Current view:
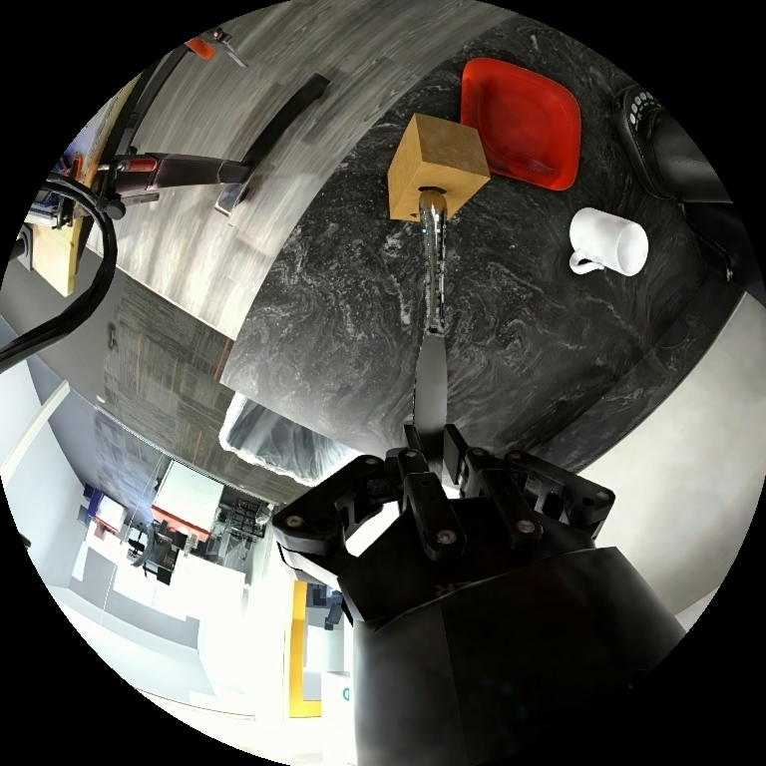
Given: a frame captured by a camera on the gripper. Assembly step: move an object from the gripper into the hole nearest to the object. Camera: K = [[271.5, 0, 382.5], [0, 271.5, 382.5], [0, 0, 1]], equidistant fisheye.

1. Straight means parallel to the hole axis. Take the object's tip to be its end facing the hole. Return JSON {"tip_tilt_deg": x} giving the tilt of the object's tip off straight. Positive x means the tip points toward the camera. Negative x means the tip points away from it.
{"tip_tilt_deg": -9}

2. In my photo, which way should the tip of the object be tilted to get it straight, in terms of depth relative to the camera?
Toward the camera

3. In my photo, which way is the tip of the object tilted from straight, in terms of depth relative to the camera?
Away from the camera

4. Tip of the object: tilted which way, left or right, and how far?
3° to the right

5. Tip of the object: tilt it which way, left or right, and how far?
3° to the left
